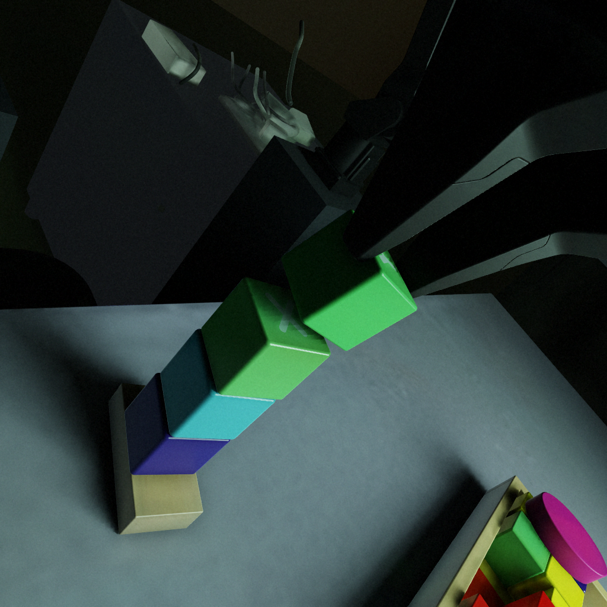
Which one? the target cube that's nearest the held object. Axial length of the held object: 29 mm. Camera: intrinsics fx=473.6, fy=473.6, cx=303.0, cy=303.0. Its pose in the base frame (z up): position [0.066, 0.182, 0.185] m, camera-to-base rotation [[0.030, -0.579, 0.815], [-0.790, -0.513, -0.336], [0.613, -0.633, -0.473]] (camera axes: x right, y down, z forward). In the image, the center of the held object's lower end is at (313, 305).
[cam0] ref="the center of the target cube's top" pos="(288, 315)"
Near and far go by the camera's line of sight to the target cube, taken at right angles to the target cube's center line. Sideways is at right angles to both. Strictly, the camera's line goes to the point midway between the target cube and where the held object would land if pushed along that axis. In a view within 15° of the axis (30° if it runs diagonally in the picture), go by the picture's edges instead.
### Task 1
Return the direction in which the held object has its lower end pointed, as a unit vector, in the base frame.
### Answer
[-0.07, 0.26, -0.96]
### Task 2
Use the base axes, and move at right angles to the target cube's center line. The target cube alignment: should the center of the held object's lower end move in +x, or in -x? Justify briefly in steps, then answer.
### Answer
Move right ≈ -3.5 mm, along [-0.39, -0.92, 0.00]
Move away from the camera ≈ -6.0 mm, along [0.92, -0.39, 0.00]
x: -3.5 × -0.39 + -6.0 × 0.92 = -4.2 mm
So: -x
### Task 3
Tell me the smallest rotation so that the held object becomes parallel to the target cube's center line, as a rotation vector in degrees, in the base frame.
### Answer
[-15, -4, 0]
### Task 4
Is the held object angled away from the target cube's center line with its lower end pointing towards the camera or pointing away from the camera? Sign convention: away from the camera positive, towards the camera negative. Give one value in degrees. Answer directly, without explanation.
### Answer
-10
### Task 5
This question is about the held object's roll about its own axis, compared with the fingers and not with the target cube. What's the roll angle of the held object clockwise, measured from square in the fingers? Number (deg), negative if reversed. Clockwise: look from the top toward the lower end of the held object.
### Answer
3
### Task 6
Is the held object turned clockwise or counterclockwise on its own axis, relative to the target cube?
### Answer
Clockwise
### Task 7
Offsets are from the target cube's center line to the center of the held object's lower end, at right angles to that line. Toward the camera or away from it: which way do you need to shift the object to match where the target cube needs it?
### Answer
Toward
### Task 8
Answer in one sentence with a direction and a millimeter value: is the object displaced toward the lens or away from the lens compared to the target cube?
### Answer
It is displaced 6.0 mm away from the lens.
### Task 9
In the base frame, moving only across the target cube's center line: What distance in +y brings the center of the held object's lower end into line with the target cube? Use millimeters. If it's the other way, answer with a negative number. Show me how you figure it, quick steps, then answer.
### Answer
Move right ≈ -3.5 mm, along [-0.39, -0.92, 0.00]
Move away from the camera ≈ -6.0 mm, along [0.92, -0.39, 0.00]
y: -3.5 × -0.92 + -6.0 × -0.39 = 5.6 mm
So: 5.6
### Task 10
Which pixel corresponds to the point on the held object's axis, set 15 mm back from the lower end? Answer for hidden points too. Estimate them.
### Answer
(349, 282)
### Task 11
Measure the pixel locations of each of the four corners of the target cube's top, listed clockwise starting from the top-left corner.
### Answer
(243, 274), (305, 292), (333, 355), (267, 343)
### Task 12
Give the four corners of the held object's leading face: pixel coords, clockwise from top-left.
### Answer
(278, 255), (322, 290), (346, 353), (300, 323)
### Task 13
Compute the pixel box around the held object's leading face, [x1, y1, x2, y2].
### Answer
[278, 255, 346, 353]
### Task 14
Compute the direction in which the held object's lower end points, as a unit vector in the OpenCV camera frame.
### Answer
[-0.80, 0.51, 0.31]
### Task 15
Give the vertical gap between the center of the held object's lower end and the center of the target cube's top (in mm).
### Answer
6.0
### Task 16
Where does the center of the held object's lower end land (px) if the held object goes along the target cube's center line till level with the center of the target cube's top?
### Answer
(302, 316)
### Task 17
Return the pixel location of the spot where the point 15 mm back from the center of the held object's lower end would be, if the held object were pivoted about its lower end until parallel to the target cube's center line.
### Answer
(341, 276)
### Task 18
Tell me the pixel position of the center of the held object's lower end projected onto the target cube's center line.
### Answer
(299, 303)
